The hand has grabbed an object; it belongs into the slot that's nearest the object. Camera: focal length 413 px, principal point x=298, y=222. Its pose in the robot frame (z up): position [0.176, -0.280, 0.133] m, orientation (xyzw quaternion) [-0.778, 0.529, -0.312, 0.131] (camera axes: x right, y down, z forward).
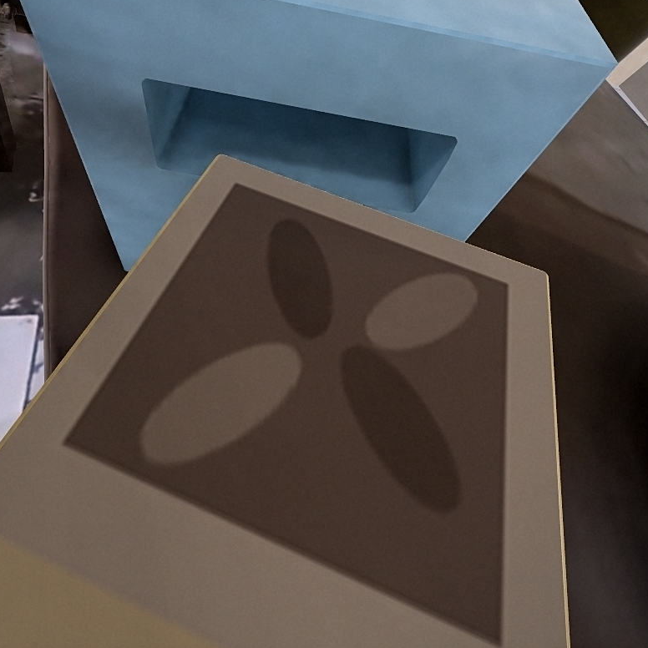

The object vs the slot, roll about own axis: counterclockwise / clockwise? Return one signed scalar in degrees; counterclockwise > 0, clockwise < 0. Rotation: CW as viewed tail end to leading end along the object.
1
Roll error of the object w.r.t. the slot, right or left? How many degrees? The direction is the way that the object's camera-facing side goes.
1° left
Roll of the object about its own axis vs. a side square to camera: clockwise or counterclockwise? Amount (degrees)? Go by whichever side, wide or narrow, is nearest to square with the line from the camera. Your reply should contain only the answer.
4° clockwise
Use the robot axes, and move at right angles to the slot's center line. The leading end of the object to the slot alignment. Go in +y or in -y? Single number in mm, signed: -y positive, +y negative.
-14.1
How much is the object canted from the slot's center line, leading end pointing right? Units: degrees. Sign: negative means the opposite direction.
14
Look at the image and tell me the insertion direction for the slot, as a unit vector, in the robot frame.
[0.99, 0.15, 0.00]
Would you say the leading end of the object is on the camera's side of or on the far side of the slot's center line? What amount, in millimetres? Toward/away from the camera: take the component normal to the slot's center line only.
3.0 mm to the far side
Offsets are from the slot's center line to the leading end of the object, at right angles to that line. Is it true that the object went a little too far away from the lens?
Yes
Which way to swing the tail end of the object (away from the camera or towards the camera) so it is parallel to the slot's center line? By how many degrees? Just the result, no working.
5° away
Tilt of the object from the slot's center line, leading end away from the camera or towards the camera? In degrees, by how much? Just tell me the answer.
5° away
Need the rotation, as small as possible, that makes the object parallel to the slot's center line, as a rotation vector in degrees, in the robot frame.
[0, 1, 14]
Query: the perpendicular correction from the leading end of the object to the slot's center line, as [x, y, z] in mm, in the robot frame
[-2.2, 14.1, -2.1]
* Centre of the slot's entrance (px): x=295, y=154
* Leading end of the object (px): x=360, y=244
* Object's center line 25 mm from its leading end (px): x=320, y=370
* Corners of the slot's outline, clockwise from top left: x=140, y=77, x=462, y=138, x=414, y=214, x=156, y=168
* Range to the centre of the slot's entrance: 8.7 cm
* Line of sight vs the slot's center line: 44°
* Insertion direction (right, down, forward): [0.10, -0.79, 0.60]
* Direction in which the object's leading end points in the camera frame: [0.33, -0.70, 0.63]
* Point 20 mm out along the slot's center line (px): x=283, y=232
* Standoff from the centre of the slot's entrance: 18.9 mm
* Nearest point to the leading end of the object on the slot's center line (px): x=284, y=227
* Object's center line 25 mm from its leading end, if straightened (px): x=358, y=384
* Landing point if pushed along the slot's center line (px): x=362, y=170
